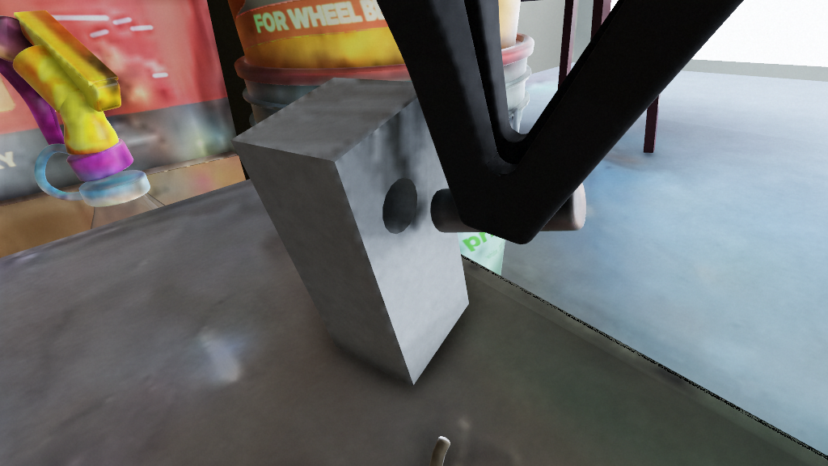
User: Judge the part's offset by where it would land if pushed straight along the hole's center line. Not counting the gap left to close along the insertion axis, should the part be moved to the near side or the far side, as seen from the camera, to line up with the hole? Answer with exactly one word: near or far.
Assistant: near

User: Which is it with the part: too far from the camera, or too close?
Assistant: Too far from the camera, 8.9 mm.

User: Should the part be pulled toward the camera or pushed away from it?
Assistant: pulled

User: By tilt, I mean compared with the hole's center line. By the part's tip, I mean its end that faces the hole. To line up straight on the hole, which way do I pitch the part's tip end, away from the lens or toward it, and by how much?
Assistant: Toward the lens, 4°

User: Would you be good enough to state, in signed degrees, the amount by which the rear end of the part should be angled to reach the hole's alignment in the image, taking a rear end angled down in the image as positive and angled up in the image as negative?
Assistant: +14°
